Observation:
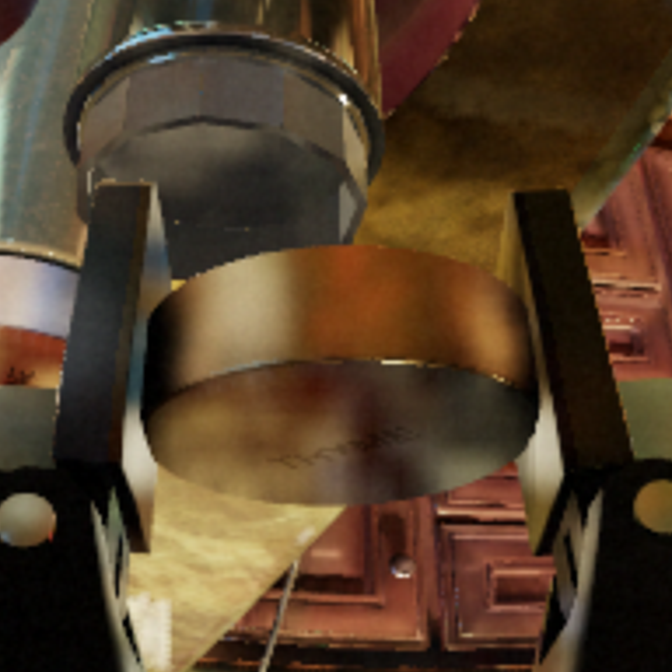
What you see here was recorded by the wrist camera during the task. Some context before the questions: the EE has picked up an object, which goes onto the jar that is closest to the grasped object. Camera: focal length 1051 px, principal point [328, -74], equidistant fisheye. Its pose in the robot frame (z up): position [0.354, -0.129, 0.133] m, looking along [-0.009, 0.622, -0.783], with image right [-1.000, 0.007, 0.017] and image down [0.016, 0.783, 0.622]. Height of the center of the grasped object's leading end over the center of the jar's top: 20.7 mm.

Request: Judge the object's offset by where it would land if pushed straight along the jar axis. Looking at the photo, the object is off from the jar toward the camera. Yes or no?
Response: Yes
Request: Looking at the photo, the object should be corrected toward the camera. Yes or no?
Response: No
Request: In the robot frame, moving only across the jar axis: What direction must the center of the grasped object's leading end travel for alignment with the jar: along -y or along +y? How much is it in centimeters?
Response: +y, 0.23 cm
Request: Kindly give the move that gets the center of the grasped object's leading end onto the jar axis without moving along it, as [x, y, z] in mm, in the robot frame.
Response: [14.7, 2.3, 0.0]
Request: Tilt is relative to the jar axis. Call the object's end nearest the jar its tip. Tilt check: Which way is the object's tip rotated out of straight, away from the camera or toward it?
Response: The tip is rotated 2° toward the camera.
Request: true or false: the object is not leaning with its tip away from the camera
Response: true
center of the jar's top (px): [218, 211]
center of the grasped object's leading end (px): [338, 344]
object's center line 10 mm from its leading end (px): [341, 424]
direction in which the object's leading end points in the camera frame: [-0.03, -0.65, 0.76]
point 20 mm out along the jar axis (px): [210, 348]
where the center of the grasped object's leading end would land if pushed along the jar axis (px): [334, 199]
